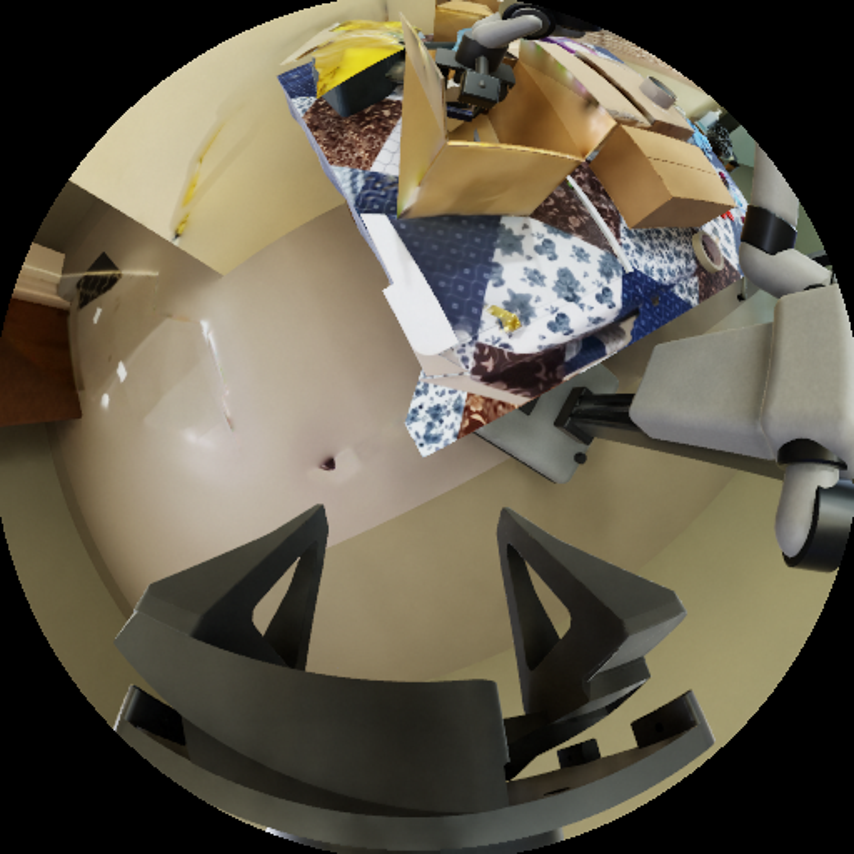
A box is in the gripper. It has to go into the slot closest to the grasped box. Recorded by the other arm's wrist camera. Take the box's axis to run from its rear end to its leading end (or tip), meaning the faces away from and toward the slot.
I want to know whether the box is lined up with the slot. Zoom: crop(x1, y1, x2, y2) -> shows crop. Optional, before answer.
crop(390, 10, 560, 180)
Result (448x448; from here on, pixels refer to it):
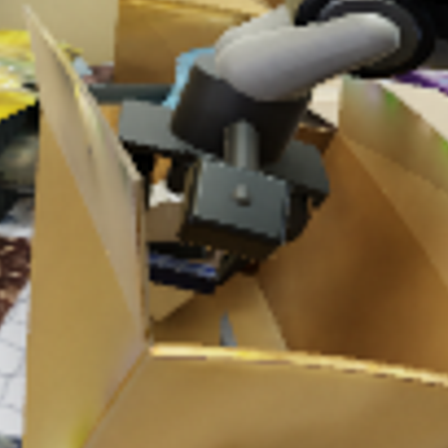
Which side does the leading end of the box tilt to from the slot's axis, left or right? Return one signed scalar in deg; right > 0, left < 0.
4
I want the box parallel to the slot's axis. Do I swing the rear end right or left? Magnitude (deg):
4° right
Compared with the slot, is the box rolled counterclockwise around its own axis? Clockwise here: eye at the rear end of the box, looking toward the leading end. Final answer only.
no
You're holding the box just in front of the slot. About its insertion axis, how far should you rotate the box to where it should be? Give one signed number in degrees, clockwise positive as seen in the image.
-11°
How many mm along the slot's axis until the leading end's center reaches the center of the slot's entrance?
Hard to tell at this size: about 0 to 38 mm. A closer look would settle it.
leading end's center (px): [170, 265]
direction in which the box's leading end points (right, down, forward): [0.05, -0.98, 0.20]
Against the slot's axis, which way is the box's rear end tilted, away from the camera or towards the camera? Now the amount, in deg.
19° towards
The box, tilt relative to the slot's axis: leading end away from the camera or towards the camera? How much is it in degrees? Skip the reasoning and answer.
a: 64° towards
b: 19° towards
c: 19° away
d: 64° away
c
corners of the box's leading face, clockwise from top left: [131, 249], [213, 266], [208, 283], [126, 266]
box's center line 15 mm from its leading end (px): [170, 272]
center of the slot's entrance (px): [164, 250]
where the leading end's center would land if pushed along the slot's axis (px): [165, 250]
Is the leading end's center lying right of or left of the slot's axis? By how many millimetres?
Unclear from this view: probably between 2.0 mm left and 10.0 mm right. I'd look again from closer, or from another side.
